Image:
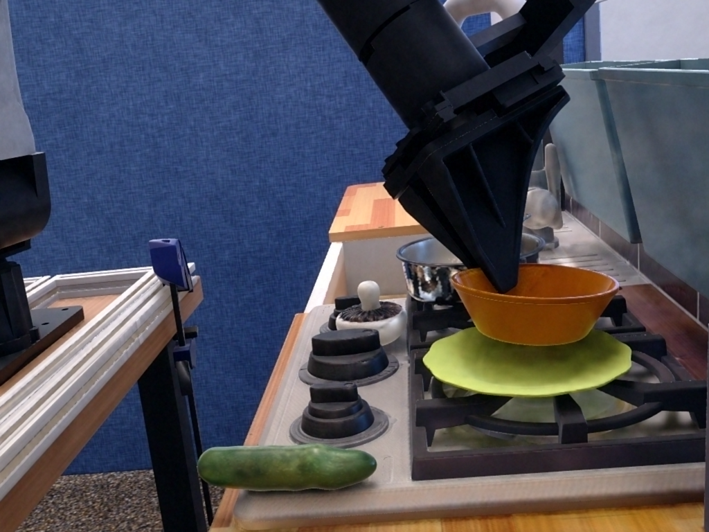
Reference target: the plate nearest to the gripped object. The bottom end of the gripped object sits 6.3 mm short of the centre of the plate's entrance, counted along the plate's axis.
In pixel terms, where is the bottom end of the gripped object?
(531, 331)
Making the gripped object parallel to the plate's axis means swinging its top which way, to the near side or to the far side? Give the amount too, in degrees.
Near side, 4°
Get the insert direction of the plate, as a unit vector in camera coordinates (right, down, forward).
[0.10, 0.97, 0.23]
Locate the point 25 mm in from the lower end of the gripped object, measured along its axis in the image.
(533, 282)
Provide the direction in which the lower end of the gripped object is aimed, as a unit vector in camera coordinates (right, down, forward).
[0.00, 0.98, 0.19]
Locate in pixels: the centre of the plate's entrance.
(534, 356)
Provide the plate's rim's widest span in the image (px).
172 px
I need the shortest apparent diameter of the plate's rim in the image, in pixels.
59 px
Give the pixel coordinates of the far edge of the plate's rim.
(533, 329)
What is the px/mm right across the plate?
2.1
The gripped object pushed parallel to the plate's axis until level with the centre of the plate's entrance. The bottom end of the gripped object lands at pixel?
(532, 343)
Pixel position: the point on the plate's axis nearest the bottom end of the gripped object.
(533, 343)
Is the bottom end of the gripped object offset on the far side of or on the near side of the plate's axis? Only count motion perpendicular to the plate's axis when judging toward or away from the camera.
Far side
